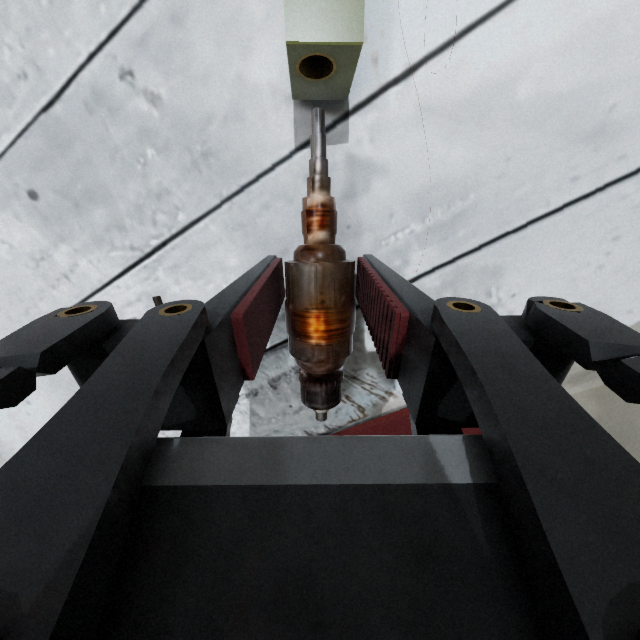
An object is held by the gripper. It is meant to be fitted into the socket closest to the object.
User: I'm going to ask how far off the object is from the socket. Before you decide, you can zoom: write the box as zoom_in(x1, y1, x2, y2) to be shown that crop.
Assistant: zoom_in(190, 0, 460, 270)
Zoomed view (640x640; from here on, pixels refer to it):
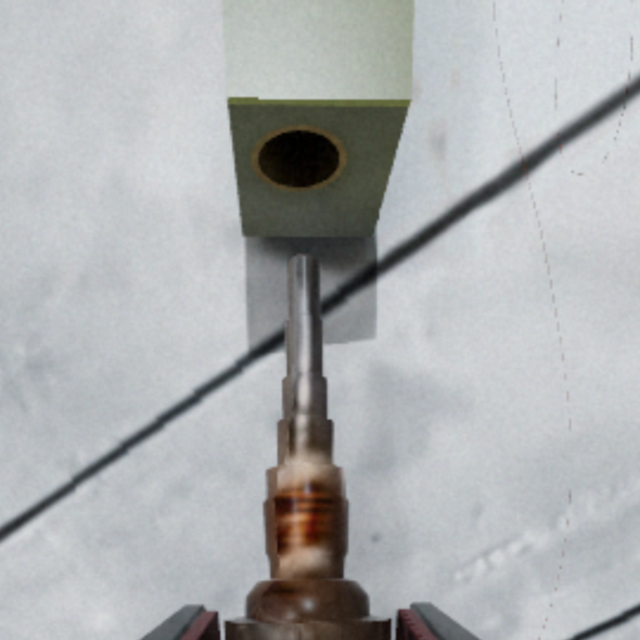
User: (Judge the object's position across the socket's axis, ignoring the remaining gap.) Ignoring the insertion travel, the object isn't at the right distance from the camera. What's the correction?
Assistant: Move it farther from the camera.
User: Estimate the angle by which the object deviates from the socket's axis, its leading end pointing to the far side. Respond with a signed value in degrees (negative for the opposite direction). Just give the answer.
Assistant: 1
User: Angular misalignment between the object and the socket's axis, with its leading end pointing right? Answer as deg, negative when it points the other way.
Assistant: 0
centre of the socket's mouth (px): [299, 160]
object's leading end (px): [303, 260]
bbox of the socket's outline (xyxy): [258, 130, 339, 187]
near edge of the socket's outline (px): [298, 130]
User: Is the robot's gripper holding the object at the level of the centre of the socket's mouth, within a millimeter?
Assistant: no
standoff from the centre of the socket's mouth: 0.0170 m
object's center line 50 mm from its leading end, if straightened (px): [309, 569]
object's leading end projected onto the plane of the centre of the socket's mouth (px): [301, 132]
